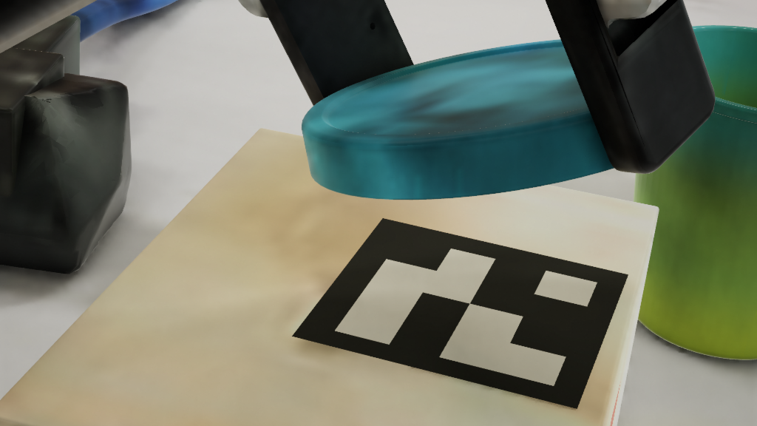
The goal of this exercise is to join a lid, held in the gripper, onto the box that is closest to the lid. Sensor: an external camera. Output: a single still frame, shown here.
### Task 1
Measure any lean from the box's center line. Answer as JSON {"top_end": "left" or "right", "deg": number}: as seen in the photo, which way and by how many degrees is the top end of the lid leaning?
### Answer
{"top_end": "left", "deg": 16}
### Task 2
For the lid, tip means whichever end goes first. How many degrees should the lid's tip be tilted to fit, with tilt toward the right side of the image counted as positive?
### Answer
-16°
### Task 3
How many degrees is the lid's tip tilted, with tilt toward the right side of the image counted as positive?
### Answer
16°
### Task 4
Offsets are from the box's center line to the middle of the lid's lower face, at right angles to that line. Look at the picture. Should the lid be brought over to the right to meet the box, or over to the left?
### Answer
left
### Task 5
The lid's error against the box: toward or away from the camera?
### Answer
Toward
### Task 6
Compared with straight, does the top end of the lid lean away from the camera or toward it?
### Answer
away
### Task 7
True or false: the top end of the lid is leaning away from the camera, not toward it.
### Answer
True
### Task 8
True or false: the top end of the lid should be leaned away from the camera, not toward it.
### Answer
False
